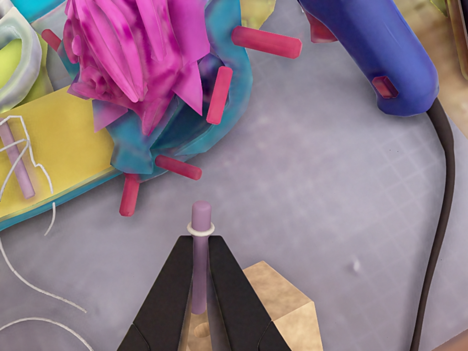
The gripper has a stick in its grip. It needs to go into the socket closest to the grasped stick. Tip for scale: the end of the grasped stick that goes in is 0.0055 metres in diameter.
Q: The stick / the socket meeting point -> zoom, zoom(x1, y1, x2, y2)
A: zoom(110, 220, 240, 350)
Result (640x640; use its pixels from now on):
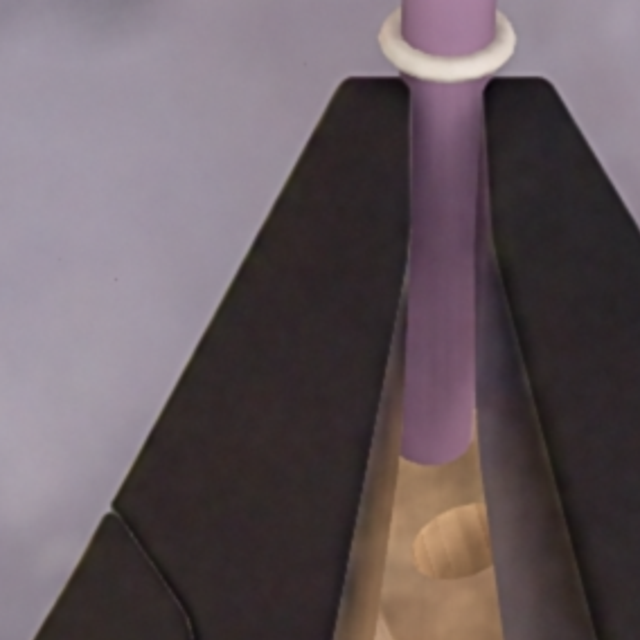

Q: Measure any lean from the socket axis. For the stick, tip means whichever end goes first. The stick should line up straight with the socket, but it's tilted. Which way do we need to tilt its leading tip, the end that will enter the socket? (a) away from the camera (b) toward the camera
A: b

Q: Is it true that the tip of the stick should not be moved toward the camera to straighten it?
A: No

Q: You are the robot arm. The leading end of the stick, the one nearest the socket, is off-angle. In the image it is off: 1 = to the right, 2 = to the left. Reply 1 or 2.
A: 2

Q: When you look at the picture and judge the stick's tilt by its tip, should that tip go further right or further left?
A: The tip should go further right.

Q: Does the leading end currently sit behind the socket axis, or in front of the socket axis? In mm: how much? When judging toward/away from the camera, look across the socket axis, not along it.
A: In front, 0.2 mm
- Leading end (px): [430, 443]
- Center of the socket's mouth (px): [463, 540]
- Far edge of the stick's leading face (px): [423, 412]
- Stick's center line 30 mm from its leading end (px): [446, 66]
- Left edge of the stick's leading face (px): [388, 450]
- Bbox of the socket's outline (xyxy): [411, 503, 515, 579]
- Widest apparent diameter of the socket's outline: 110 px
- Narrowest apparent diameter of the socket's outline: 69 px
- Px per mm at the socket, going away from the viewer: 9.6
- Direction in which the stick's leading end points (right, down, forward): [-0.07, 0.89, 0.44]
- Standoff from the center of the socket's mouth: 8.4 mm
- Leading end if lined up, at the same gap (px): [432, 440]
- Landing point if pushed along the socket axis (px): [461, 543]
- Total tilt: 18°
